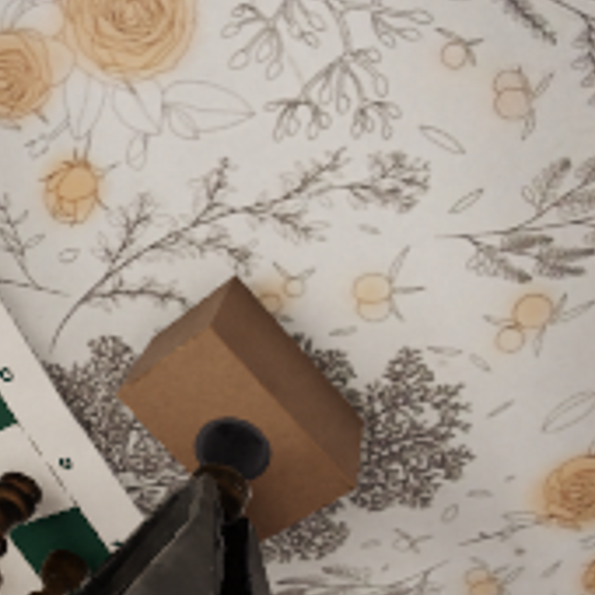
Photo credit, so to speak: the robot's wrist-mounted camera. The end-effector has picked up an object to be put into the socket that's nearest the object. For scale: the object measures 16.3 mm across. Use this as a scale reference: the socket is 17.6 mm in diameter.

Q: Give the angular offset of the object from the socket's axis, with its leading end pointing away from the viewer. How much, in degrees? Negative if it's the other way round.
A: -9
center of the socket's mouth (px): (232, 450)
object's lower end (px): (219, 486)
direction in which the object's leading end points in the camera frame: [0.33, -0.45, 0.83]
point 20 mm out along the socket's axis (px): (217, 493)
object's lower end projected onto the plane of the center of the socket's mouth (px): (232, 451)
